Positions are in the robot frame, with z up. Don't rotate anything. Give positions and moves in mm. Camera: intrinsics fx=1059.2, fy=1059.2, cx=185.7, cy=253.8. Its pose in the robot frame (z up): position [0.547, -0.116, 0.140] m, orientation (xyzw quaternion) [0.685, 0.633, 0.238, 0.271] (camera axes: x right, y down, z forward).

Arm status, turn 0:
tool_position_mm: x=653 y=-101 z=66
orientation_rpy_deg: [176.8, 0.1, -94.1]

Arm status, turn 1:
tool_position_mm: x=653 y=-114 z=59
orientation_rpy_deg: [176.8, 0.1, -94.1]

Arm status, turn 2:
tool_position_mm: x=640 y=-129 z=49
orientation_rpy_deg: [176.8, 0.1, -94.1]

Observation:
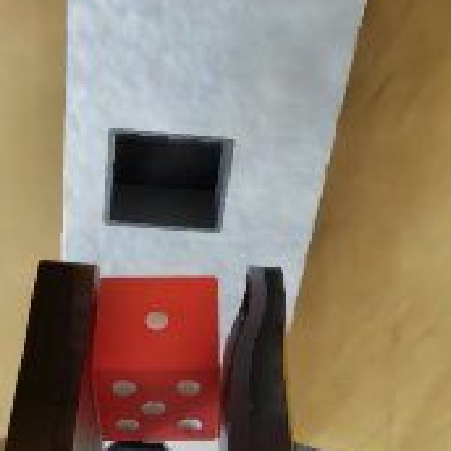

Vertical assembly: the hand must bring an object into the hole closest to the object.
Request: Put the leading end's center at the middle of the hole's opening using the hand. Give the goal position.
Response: x=637 y=-129 z=27
